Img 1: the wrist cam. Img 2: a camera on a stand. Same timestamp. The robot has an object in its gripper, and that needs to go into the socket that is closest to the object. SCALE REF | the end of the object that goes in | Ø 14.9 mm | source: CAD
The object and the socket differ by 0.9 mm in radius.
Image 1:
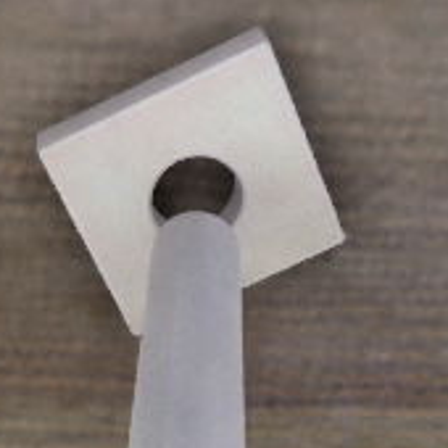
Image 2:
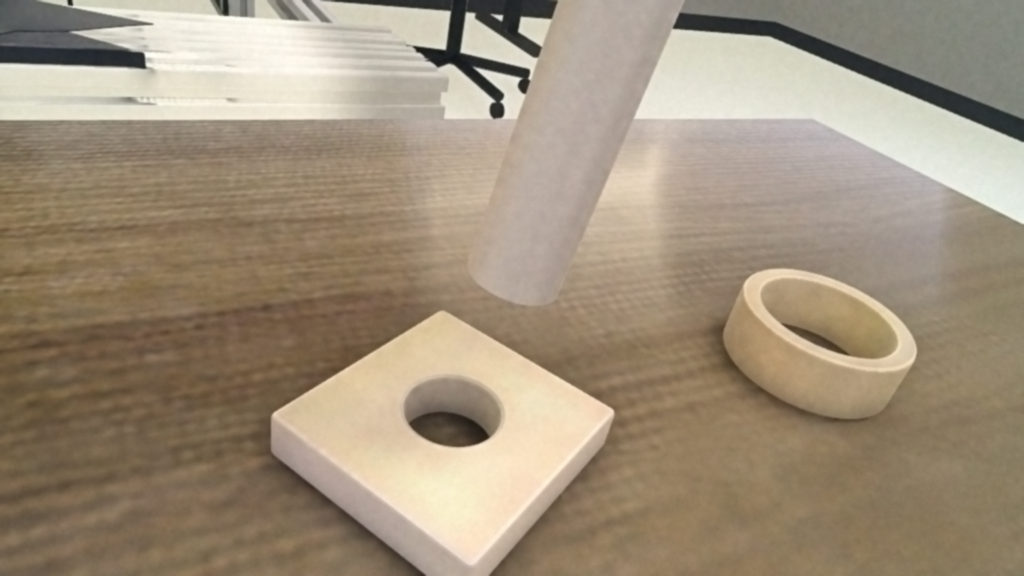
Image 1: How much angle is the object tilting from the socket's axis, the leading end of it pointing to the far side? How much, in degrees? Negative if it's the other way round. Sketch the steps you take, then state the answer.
Leading end at (195, 252)
50 mm back along its center line: (184, 405)
If it were straight, that would be at (244, 410)
The difference has a component of 20.5 px to the near side
At about 6.2 px/mm, that's 20.5 / 6.2 = 3.3 mm
Its back end leans asin(3.3 / 50) = 4° that way, so its leading end points to the far side
=> +4

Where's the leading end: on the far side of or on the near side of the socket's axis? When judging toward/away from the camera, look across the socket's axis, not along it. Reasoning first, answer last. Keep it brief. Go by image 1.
Image 1: leading end at (195, 252), socket at (197, 201)
Image 2: leading end at (512, 279), socket at (453, 409)
Let g be the gap along the axis, d the offset away from image 1's camera, and s the offset to the right in image 1
s ≈ -3.0 mm
In image 1 it looks 7.8 mm out along the axis: 0.41 g + 0.91 d + 0.01 s = 7.8
In image 2 it looks 21.0 mm out along the axis: 0.73 g + 0.42 d - 0.54 s = 21.0
Solving: g = 29.2 mm, d = -4.5 mm
=> near side

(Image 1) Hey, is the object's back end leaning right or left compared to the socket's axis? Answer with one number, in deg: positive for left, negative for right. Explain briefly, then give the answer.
Leading end at (195, 252)
50 mm back along its center line: (184, 405)
If it were straight, that would be at (244, 410)
The difference has a component of 55.8 px left
At about 7.4 px/mm, that's 55.8 / 7.4 = 7.5 mm
Its back end leans asin(7.5 / 50) = 9° that way, so its leading end points right
=> +9

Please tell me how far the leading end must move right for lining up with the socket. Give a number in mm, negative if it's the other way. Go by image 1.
+3.0

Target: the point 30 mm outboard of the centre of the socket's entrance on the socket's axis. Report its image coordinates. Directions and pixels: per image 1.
(220, 272)

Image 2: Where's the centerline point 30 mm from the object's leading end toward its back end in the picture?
(584, 94)

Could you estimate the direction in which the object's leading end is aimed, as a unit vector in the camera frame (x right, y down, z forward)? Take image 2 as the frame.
[-0.33, 0.83, 0.45]

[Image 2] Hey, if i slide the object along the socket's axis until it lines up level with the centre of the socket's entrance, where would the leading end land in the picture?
(482, 415)

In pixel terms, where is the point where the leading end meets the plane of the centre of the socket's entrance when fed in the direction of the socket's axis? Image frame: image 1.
(175, 185)

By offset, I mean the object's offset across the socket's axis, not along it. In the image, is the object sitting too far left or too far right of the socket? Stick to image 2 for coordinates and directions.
Right

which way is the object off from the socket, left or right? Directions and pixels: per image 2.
right
